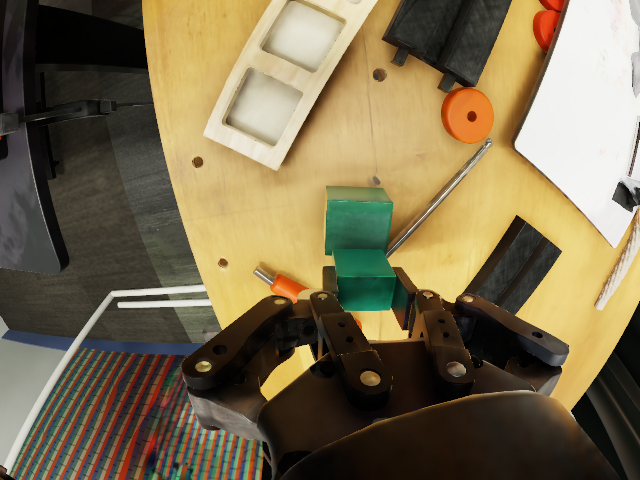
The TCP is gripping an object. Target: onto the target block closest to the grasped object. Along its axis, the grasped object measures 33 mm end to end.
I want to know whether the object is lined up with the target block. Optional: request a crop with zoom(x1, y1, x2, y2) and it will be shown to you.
zoom(250, 140, 470, 360)
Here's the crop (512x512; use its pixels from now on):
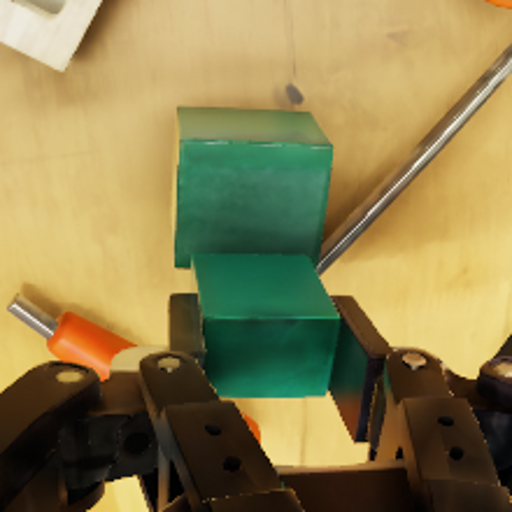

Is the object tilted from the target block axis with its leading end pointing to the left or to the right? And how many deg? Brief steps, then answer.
Leading end at (247, 290)
30 mm back along its center line: (260, 356)
If it were straight, that would be at (261, 355)
The difference has a component of 0.6 px to the left
At about 4.23 px/mm, that's 0.6 / 4.23 = 0.1 mm
Its rear end leans asin(0.1 / 30) = 0° that way
=> 0°

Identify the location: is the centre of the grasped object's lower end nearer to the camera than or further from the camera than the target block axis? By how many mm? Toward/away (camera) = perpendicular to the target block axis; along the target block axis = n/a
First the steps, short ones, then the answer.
Leading end at (247, 290), target block at (252, 209)
Gap along the axis ≈ 0.4 mm
Pushed straight on, it lands at (246, 289)
Its miss has a component of 76.1 px further from the camera
Scale that way ≈ 3.3 px/mm
Offset = 76.1 / 3.3 = 23.1 mm
=> 23.1 mm further

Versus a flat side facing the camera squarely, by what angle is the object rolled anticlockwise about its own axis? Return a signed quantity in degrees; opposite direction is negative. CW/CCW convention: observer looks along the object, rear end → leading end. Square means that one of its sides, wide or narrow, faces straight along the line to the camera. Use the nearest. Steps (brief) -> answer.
Across its leading end, its midline runs from (189, 289) to (303, 291)
Square to the camera, that would run from (190, 302) to (303, 278)
So it's rolled about 15° clockwise
=> -15

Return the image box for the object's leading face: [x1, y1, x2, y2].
[187, 252, 308, 326]

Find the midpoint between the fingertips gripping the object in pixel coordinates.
(258, 329)

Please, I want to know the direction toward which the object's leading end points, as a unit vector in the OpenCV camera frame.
[0.00, -0.45, 0.89]
